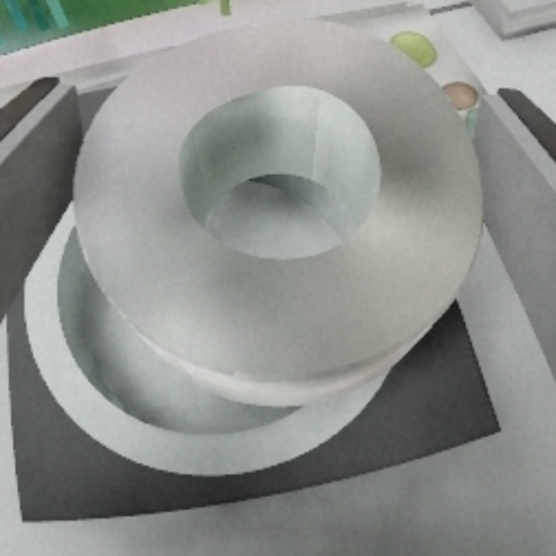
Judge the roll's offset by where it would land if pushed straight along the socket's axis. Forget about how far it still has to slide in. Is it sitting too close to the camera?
No
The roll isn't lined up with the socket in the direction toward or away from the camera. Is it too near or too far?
Too far
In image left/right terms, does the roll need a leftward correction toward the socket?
Yes
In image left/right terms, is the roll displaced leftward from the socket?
No
